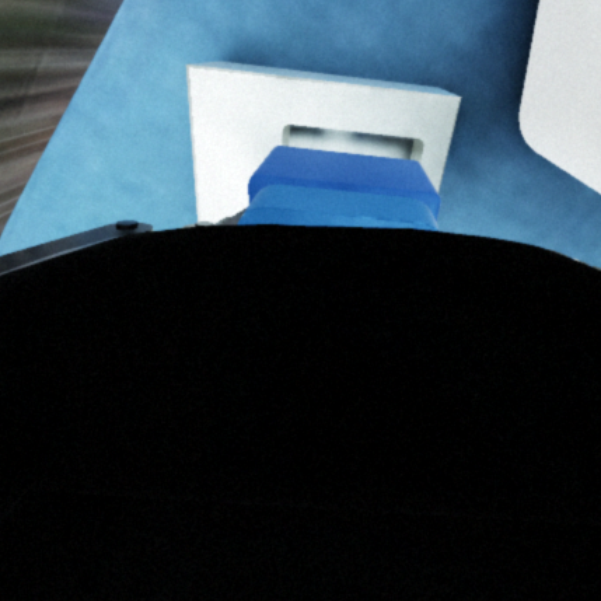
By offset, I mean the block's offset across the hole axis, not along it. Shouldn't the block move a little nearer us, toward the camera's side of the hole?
Yes
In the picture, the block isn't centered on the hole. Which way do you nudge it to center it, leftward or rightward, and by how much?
Rightward, 3.0 mm
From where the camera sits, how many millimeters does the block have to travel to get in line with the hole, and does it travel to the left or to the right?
3.0 mm, to the right
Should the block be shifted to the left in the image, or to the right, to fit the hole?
It should be shifted to the right.
